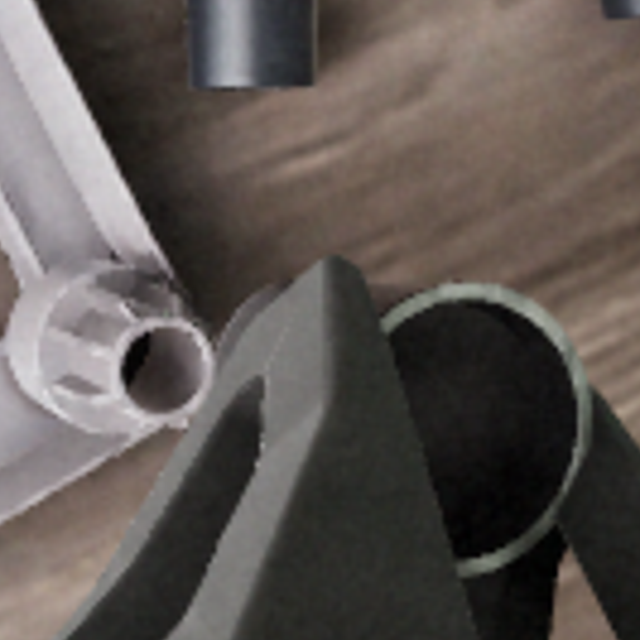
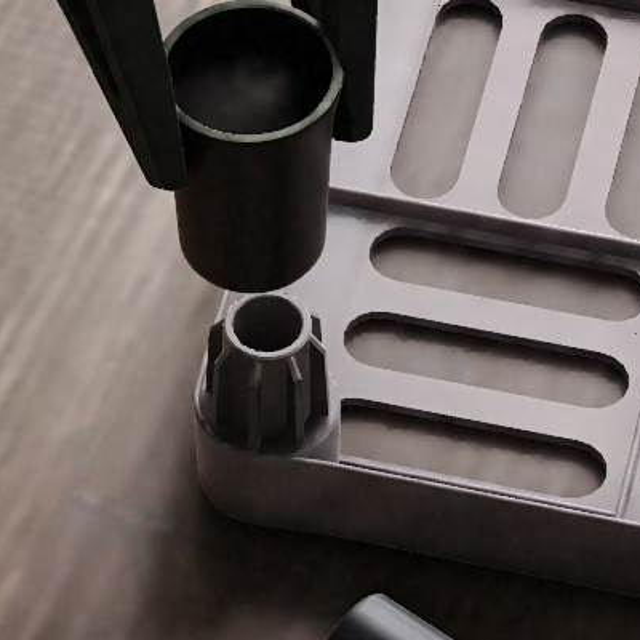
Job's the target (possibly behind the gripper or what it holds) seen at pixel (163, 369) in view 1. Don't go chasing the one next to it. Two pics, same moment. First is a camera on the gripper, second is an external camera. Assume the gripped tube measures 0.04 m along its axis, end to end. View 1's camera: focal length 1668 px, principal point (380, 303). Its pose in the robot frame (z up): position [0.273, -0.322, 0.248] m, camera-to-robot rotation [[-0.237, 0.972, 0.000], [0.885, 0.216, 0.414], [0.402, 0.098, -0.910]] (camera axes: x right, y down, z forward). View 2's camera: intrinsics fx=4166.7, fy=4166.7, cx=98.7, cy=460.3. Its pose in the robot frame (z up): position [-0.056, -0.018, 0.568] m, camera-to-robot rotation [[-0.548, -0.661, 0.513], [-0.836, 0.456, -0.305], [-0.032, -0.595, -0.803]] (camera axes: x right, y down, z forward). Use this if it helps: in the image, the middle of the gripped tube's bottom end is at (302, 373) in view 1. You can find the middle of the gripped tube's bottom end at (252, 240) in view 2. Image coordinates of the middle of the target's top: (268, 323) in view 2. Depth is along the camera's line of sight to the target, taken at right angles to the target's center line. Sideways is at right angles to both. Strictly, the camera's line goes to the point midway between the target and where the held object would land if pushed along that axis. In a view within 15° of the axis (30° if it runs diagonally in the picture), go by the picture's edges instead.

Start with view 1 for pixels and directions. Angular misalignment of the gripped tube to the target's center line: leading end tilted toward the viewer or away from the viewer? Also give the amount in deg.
1.0° toward
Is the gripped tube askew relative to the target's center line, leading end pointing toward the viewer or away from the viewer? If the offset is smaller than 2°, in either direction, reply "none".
none
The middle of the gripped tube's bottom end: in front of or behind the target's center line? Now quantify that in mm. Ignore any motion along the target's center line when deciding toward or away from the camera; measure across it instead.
5.4 mm behind
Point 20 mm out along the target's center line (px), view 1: (212, 392)
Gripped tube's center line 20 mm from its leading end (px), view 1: (375, 399)
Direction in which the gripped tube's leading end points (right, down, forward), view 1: [-0.42, -0.10, 0.90]
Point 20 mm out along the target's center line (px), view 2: (268, 243)
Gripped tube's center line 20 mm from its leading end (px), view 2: (250, 156)
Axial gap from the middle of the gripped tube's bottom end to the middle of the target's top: 30.3 mm
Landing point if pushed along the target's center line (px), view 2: (253, 361)
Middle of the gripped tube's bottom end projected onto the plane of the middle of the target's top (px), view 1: (218, 341)
